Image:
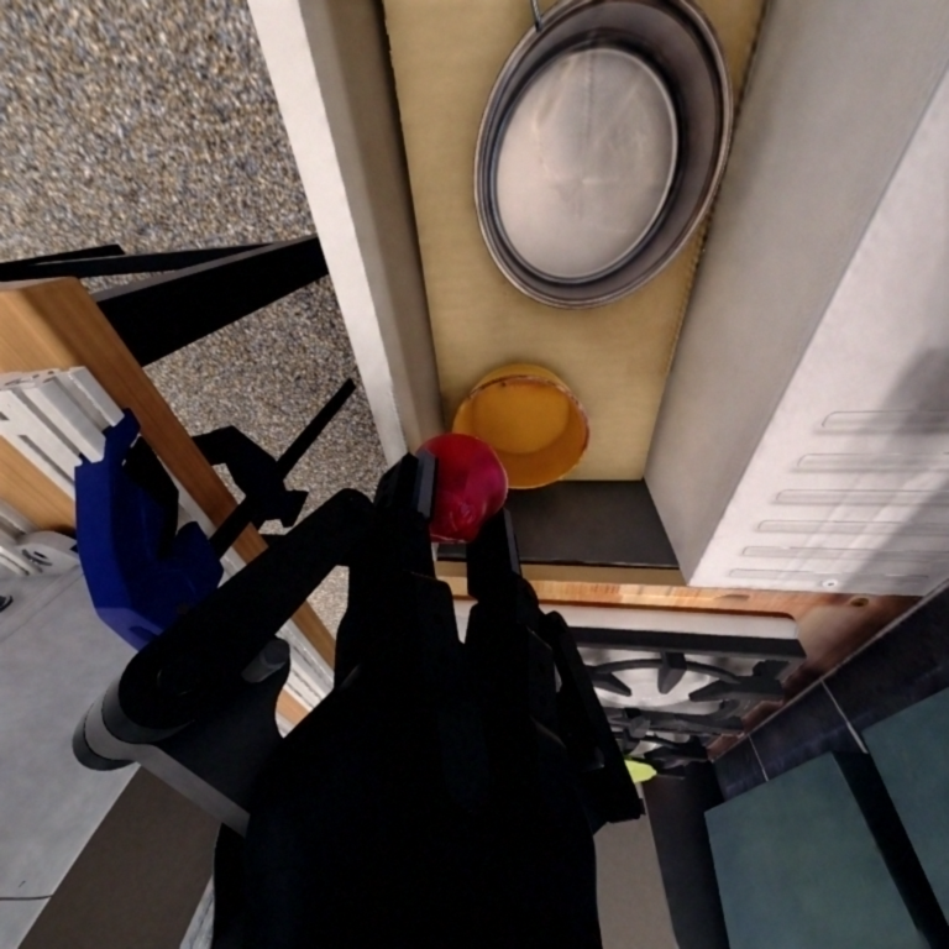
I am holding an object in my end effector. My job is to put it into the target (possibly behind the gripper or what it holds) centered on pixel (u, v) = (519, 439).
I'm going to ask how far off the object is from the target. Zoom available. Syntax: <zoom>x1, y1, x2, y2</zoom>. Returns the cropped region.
<zoom>320, 230, 690, 600</zoom>
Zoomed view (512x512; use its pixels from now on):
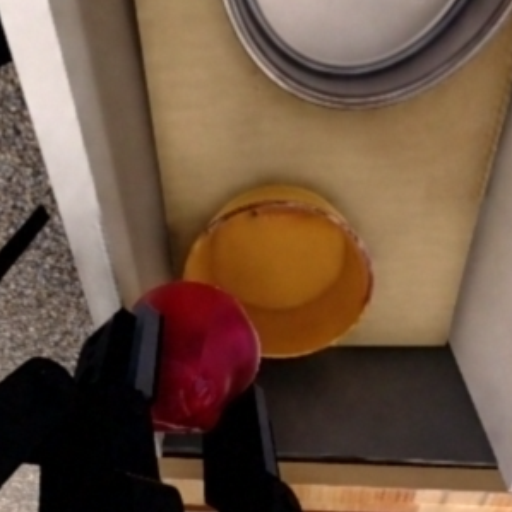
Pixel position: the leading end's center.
(190, 333)
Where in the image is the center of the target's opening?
(276, 289)
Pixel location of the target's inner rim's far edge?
(265, 354)
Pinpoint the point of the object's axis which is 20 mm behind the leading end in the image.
(181, 369)
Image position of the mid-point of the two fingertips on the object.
(184, 375)
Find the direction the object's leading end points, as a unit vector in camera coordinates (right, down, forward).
[0.11, -0.57, 0.82]
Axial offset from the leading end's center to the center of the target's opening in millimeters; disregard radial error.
52.3 mm
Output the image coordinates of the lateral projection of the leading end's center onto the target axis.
(275, 371)
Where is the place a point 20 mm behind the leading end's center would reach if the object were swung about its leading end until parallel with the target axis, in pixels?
(181, 374)
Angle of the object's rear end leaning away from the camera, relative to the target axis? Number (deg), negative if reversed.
-5
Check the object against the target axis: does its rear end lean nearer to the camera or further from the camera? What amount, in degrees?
5° nearer
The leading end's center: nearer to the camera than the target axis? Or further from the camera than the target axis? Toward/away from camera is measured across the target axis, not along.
nearer
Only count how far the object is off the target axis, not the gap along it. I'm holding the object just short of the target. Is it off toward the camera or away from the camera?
It's off toward the camera.
